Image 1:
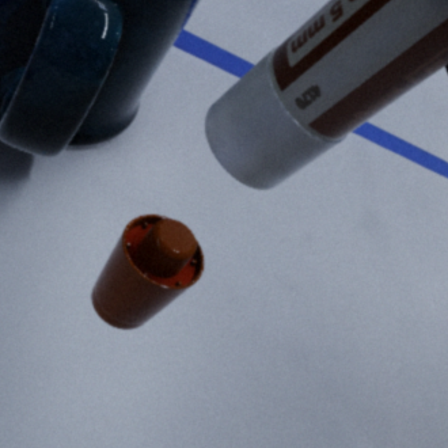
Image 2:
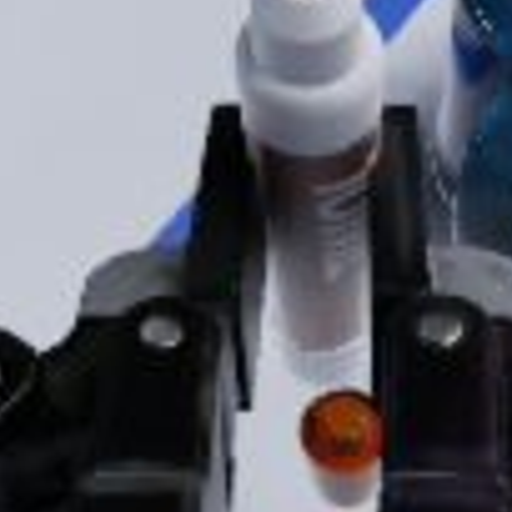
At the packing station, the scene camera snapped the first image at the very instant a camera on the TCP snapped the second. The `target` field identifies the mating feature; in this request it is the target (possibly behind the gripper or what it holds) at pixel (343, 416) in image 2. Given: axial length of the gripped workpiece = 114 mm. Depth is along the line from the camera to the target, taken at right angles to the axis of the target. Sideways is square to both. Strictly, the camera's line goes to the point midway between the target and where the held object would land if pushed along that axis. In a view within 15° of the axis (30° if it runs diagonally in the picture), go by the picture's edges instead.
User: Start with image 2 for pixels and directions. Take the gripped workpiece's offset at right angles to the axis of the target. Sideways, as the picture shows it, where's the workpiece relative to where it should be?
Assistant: Too far left
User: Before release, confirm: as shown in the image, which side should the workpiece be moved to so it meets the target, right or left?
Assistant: Right
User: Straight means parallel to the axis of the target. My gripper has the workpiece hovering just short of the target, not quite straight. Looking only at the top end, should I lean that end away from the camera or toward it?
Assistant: Away from the camera.
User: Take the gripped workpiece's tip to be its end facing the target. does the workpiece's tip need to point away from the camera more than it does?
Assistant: no
